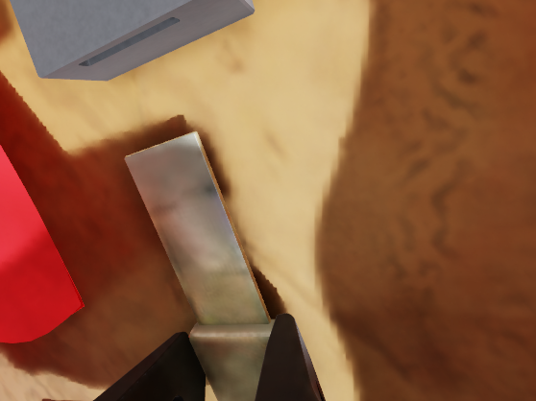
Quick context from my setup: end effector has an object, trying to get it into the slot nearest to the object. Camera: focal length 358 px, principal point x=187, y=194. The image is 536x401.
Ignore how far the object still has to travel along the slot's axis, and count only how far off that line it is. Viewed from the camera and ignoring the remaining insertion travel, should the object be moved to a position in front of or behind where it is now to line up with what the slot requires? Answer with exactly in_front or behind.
in_front
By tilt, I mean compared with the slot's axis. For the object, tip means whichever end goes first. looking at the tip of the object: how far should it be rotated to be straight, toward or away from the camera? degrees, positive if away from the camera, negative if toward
+5°
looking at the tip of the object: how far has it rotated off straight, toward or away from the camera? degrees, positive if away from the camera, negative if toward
-5°
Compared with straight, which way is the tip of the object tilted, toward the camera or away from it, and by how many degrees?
Toward the camera, 5°
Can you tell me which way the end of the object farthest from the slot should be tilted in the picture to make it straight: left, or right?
Left
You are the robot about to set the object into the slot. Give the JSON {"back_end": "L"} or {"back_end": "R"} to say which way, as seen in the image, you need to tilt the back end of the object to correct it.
{"back_end": "L"}
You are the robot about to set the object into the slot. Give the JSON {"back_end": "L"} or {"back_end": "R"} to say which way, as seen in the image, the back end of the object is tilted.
{"back_end": "R"}
